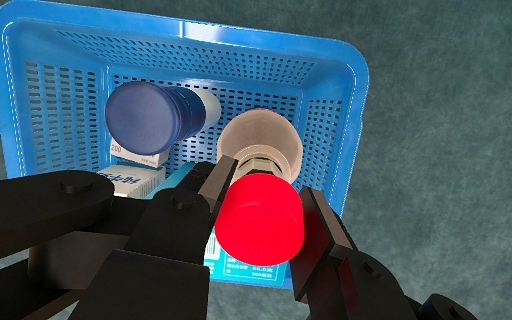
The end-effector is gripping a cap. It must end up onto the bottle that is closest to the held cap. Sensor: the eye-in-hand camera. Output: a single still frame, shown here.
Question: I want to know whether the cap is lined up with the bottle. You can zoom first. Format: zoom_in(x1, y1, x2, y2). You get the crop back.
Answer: zoom_in(210, 130, 340, 260)
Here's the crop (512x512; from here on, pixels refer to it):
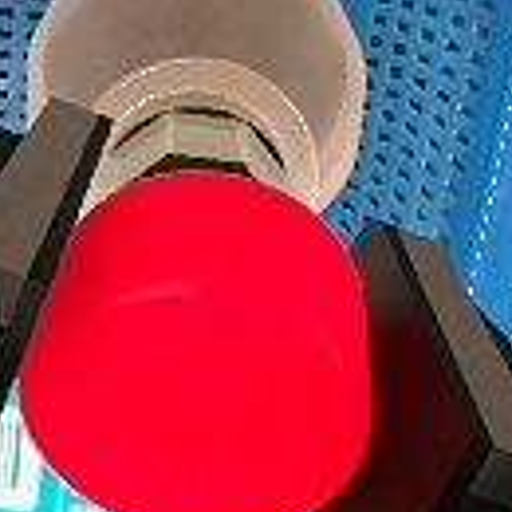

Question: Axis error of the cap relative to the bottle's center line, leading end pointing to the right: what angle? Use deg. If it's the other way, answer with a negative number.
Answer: 6

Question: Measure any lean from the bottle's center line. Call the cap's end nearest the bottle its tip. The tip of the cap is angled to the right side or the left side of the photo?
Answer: It is angled to the right side.

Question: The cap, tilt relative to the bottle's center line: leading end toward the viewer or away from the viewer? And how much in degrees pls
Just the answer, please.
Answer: 13° toward

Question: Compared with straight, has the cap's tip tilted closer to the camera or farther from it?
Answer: Closer to the camera.

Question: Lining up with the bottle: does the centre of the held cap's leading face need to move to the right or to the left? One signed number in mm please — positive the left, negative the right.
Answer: 1.4

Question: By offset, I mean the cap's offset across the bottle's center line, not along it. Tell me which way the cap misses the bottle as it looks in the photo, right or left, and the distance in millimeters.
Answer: Right, 1.4 millimeters

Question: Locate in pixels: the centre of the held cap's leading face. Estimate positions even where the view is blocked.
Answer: (208, 294)

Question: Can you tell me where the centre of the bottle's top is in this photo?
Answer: (193, 243)

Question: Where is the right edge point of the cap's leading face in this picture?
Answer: (361, 303)

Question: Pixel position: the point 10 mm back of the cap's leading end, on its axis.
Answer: (196, 366)

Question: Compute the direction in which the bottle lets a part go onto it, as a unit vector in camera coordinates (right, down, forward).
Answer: [0.02, -0.25, 0.97]

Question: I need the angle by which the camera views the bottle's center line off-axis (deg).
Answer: 23

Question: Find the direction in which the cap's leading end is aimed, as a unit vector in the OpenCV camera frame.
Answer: [0.12, -0.46, 0.88]

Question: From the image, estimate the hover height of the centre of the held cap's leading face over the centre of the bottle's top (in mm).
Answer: 11.3

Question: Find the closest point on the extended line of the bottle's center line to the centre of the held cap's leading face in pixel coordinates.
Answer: (193, 288)

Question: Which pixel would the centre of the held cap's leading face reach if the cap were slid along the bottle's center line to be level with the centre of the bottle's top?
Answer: (206, 248)
